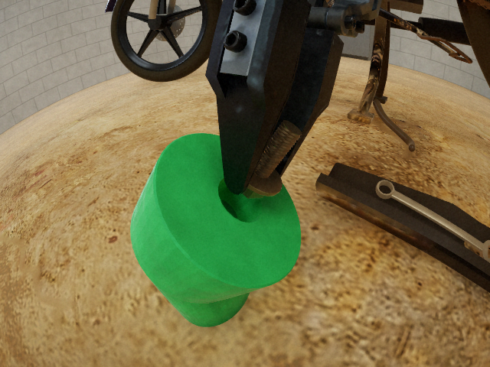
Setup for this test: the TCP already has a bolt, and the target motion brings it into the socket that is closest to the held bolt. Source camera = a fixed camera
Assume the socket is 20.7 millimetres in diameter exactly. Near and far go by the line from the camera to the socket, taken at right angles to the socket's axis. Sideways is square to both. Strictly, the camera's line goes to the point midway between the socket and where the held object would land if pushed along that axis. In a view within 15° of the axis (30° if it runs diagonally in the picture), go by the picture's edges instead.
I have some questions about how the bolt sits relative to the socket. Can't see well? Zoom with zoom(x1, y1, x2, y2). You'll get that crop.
zoom(170, 120, 320, 270)
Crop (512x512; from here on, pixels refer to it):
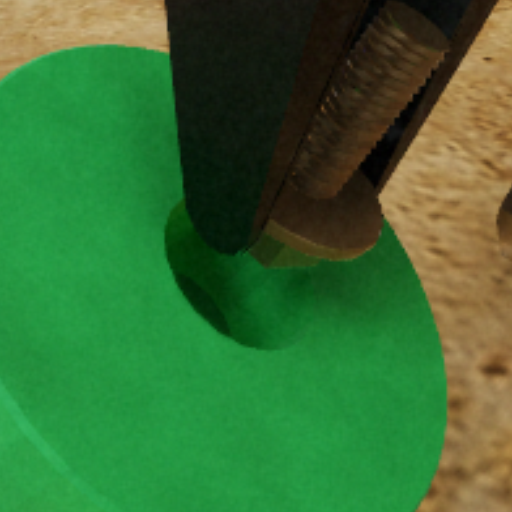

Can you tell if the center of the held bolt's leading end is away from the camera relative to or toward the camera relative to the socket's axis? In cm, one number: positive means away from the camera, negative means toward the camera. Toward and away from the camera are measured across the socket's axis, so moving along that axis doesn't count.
-0.06

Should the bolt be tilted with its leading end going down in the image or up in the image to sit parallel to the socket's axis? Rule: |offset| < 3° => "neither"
up

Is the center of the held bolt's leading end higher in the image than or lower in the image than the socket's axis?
higher

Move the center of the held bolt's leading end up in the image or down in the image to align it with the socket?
down

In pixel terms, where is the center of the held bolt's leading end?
x=266, y=227

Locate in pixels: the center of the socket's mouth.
x=243, y=267

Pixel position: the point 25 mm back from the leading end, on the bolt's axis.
x=402, y=46

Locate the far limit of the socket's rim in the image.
x=283, y=231

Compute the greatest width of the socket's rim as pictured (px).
185 px

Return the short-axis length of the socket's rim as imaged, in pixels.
119 px

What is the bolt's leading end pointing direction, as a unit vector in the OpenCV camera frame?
[-0.48, 0.65, 0.59]

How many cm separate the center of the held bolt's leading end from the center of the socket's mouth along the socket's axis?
0.66 cm

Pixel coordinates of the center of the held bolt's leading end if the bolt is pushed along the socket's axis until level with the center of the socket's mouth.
x=231, y=258

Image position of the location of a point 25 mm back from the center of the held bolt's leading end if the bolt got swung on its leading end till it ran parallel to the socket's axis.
x=434, y=76

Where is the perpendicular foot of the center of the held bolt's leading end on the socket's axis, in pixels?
x=279, y=236
